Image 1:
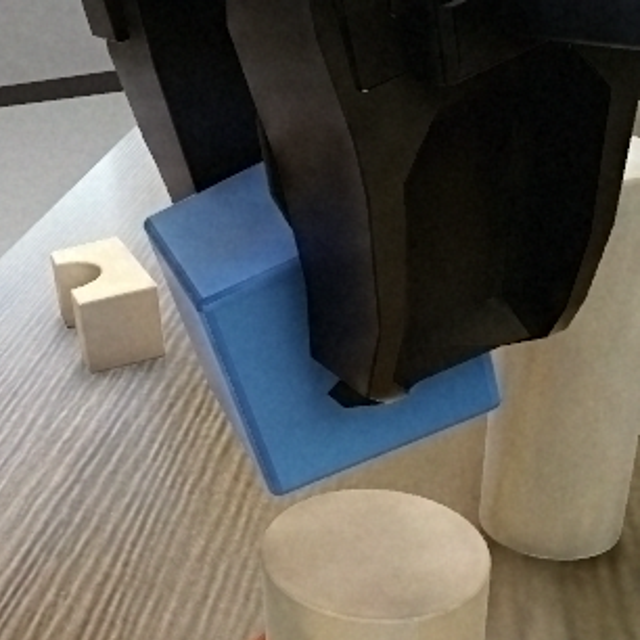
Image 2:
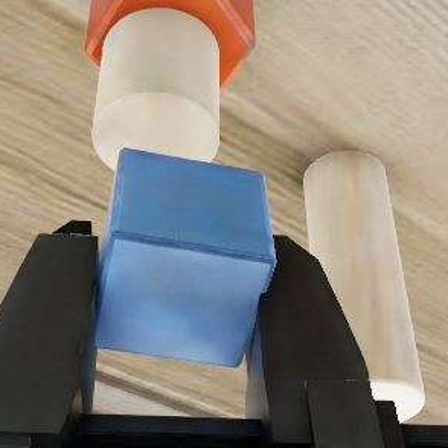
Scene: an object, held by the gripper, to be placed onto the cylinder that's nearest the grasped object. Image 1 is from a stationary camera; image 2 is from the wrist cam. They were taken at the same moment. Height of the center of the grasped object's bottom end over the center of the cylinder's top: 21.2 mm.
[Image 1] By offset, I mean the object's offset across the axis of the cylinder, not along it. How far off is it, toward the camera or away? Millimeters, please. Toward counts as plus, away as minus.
-4.5 mm
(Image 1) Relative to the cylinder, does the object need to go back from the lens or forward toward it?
Forward toward the lens, 4.5 mm.
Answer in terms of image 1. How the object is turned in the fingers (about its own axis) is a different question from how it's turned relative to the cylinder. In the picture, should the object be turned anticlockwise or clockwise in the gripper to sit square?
anticlockwise
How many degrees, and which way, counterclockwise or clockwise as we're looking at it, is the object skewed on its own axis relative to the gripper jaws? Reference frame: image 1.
9 degrees clockwise
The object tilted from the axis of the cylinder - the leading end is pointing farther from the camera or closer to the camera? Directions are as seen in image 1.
Farther
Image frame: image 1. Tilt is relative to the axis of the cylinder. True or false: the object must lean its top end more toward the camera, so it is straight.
False
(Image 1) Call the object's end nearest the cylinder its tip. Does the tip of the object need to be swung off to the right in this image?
No.
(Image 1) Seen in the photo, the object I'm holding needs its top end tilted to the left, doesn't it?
No
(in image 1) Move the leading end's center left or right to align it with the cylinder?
Right
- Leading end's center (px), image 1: (339, 396)
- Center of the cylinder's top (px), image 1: (370, 546)
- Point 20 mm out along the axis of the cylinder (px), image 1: (369, 421)
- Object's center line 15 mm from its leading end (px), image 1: (308, 302)
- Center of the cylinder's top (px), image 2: (155, 141)
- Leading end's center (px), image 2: (179, 212)
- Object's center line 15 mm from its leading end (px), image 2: (179, 258)
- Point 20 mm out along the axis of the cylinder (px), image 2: (152, 209)
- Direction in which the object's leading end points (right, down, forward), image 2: [0.00, -0.58, 0.81]
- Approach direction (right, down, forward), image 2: [0.01, -0.77, 0.64]
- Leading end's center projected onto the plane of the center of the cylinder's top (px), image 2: (180, 140)
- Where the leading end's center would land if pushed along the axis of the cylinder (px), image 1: (342, 526)
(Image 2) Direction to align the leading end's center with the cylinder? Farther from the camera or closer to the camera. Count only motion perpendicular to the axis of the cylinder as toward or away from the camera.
Farther
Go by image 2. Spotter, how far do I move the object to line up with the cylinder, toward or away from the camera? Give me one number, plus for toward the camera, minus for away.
-0.7 mm
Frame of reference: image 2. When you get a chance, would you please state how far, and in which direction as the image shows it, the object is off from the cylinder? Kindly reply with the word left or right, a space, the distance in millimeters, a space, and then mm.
right 5.6 mm
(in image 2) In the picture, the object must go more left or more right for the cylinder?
More left
